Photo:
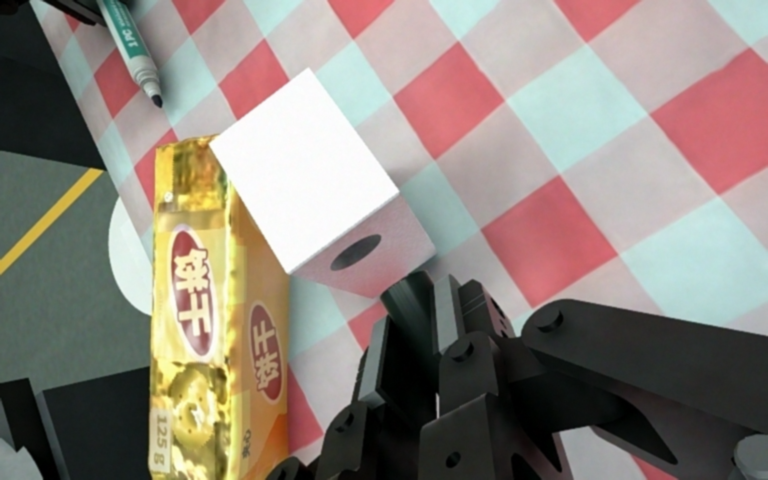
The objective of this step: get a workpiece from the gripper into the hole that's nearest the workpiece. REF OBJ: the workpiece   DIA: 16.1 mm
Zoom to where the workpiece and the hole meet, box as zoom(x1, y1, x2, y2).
zoom(260, 140, 490, 370)
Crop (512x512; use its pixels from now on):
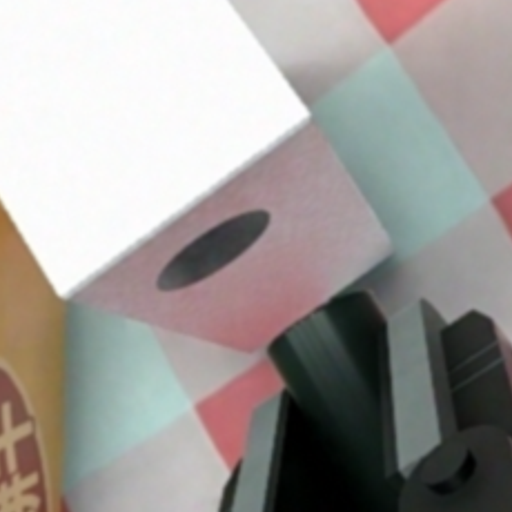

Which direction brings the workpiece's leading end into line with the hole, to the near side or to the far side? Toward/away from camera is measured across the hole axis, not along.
far side

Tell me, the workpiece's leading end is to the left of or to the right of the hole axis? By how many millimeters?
right, 6.4 mm

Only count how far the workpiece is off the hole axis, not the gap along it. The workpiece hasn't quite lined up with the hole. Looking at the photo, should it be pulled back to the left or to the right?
It should be pulled back to the left.

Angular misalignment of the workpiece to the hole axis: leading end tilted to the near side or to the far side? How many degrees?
near side, 0.8°

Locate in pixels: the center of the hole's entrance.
(214, 251)

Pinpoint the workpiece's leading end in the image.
(317, 320)

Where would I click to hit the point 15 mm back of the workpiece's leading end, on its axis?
(376, 419)

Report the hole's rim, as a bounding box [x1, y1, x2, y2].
[156, 210, 270, 291]

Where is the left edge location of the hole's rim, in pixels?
(158, 289)

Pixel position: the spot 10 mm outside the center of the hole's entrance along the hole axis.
(252, 308)

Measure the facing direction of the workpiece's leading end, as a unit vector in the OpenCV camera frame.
[-0.50, -0.82, 0.27]

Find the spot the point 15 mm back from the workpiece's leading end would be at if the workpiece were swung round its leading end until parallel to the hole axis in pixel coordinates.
(382, 415)

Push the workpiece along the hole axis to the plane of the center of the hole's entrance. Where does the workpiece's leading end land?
(245, 215)

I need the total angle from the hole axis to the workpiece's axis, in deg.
3.6°
